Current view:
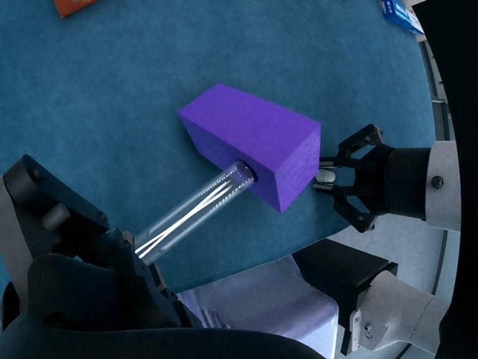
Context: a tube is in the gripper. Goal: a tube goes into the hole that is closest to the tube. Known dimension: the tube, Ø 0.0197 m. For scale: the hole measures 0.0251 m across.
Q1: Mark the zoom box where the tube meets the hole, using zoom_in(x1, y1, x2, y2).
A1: zoom_in(180, 120, 320, 260)
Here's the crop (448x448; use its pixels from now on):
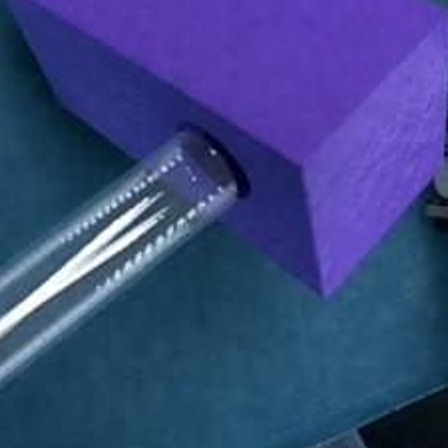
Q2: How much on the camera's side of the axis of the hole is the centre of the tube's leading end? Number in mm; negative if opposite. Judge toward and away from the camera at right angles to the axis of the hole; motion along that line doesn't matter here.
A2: 14.4
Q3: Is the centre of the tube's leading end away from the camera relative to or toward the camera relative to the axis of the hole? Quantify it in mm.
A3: toward, 14.4 mm
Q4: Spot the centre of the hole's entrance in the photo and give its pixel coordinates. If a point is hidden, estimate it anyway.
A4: (213, 160)
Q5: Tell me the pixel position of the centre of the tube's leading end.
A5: (207, 167)
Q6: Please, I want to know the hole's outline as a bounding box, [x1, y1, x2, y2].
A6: [177, 120, 251, 198]
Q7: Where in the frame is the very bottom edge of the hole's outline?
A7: (248, 197)
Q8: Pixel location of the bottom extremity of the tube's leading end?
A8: (234, 202)
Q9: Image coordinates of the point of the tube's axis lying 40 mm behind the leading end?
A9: (65, 276)
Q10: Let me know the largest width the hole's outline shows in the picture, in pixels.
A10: 102 px
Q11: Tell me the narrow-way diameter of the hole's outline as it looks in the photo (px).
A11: 33 px
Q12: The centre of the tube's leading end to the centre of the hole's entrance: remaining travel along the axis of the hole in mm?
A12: 7.1 mm
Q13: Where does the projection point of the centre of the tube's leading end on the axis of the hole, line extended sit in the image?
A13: (193, 179)
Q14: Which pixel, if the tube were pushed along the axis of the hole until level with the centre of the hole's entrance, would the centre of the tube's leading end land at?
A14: (229, 147)
